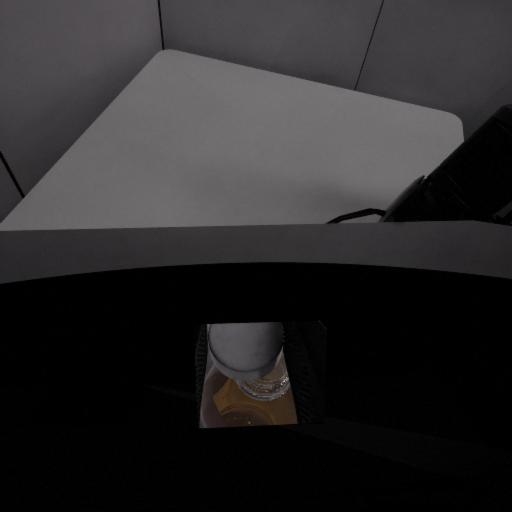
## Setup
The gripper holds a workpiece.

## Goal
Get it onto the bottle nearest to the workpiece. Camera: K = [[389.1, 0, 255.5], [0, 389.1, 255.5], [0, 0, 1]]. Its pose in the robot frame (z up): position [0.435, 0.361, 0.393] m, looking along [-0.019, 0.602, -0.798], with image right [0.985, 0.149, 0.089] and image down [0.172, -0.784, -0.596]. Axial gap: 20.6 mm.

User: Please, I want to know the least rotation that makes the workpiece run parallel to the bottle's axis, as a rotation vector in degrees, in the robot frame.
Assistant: [-2, 4, 0]
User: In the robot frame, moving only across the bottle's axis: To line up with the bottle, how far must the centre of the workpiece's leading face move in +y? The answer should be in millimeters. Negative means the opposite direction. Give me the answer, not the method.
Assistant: 5
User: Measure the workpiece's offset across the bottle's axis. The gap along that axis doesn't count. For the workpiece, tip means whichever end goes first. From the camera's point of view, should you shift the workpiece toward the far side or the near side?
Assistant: The far side
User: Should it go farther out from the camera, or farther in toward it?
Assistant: Farther out from the camera, 6 mm.
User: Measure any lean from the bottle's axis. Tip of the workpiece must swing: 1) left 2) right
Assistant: 1
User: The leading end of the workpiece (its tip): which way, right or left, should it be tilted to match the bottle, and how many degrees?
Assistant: Left, 4°
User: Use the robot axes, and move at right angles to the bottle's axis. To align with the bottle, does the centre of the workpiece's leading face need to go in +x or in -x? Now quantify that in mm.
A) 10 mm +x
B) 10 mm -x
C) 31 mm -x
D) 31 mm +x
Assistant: A
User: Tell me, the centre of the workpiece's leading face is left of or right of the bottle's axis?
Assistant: Left
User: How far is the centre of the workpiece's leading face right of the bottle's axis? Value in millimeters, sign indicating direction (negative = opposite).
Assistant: -10
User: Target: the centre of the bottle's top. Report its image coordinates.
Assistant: (266, 357)
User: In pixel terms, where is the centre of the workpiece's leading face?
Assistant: (246, 345)
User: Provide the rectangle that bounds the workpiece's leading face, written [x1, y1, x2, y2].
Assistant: [210, 313, 282, 381]
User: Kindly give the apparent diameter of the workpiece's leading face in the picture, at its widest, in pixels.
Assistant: 72 px
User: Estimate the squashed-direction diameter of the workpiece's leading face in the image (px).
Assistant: 68 px
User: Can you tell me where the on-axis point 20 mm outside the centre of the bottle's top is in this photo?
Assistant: (271, 339)
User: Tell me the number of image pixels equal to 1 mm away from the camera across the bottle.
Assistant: 2.0
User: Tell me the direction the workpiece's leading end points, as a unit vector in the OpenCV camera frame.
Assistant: [-0.02, 0.57, 0.82]
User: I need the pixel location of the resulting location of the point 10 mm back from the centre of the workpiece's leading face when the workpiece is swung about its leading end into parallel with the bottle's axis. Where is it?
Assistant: (247, 335)
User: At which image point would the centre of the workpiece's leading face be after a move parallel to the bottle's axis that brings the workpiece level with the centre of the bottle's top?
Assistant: (243, 364)
